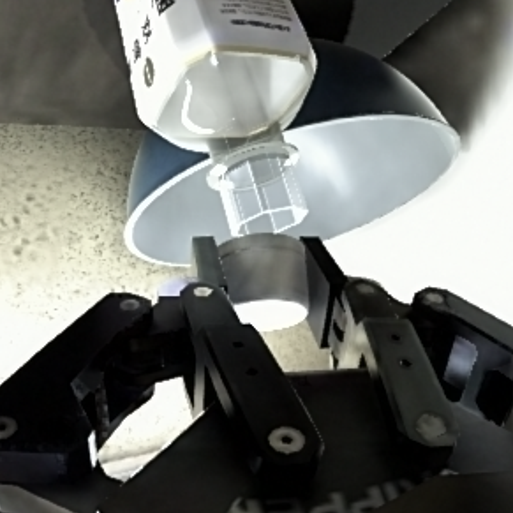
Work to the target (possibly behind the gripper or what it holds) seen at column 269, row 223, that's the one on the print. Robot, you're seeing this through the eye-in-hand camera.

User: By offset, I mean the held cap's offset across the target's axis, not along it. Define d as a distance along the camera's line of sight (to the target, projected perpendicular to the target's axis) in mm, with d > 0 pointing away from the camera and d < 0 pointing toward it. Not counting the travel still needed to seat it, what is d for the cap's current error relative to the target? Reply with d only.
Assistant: 3.1
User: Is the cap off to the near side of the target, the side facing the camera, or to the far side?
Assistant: far
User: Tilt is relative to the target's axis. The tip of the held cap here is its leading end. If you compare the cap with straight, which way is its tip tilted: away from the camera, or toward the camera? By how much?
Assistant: Away from the camera, 12 degrees
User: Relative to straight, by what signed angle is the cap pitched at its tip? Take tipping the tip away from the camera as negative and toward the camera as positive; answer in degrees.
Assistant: -12°
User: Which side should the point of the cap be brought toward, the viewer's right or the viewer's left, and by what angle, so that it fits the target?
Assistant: The viewer's left, 9°
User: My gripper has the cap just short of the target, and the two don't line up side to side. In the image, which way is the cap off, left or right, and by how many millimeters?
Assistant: Left, 6.6 mm
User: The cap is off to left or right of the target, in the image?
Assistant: Left
